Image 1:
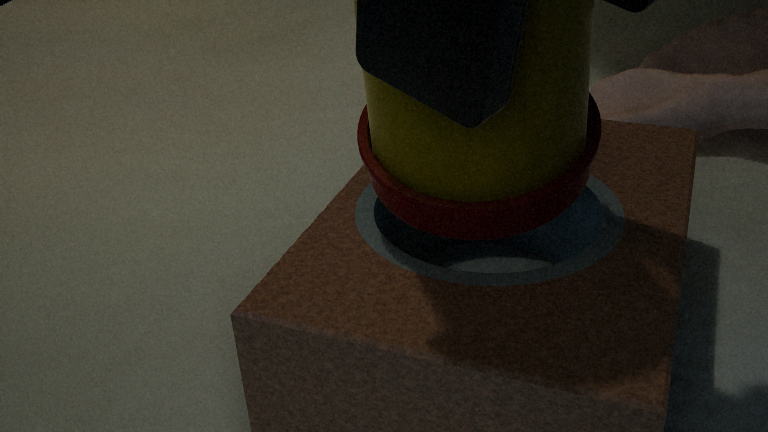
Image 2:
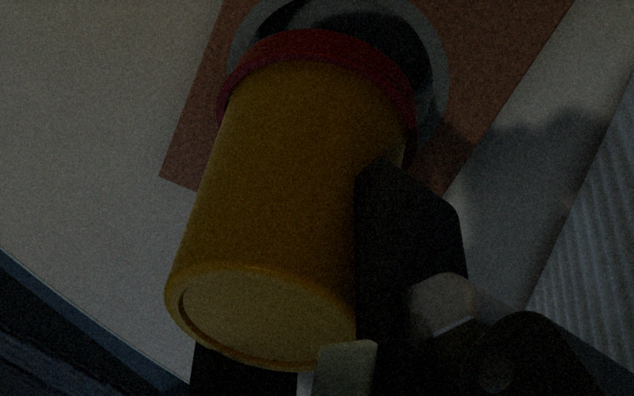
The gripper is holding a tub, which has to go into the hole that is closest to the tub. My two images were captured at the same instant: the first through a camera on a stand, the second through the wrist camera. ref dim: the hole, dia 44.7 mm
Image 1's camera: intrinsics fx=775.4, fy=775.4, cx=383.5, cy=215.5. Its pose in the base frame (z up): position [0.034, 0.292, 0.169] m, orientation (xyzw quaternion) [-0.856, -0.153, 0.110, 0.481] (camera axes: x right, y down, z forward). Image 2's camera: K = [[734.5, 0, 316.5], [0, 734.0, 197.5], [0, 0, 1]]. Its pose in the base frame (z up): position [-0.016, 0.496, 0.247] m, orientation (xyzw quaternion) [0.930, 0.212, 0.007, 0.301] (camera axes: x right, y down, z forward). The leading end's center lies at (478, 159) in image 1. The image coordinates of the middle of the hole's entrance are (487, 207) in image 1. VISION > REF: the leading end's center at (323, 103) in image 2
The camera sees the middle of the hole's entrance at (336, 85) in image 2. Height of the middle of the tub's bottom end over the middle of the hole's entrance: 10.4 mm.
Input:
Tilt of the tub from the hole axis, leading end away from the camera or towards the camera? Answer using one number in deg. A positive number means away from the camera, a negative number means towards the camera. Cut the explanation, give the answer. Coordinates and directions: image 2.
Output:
-17

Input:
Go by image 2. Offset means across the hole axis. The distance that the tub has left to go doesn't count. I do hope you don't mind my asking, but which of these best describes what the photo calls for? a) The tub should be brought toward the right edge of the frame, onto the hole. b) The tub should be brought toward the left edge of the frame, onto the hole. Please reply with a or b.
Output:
a

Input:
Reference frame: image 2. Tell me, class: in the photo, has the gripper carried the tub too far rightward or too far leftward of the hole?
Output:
It has carried it too far leftward.
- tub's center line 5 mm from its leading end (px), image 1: (477, 139)
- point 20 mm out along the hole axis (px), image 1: (490, 113)
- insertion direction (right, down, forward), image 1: [0.04, 0.86, 0.51]
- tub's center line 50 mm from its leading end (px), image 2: (270, 292)
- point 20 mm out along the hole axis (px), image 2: (327, 127)
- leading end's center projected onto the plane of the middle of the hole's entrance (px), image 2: (328, 82)
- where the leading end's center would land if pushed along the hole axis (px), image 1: (476, 206)

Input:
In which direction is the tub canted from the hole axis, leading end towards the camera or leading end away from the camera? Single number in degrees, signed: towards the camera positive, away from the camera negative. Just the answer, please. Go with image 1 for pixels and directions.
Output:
-17

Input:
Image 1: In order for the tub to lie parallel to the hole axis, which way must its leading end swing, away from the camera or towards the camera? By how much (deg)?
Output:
towards, 17°
